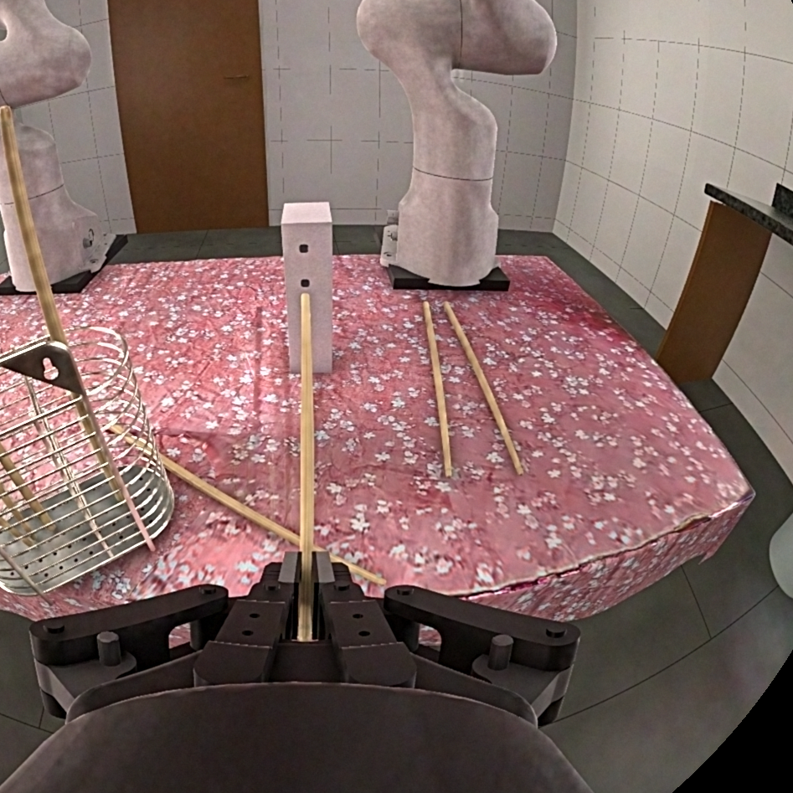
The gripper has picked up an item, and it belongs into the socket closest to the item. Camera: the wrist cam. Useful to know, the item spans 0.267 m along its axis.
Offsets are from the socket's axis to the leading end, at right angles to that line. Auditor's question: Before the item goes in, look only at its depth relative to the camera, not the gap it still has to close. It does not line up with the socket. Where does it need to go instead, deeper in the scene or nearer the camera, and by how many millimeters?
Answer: Nearer the camera, 4 mm
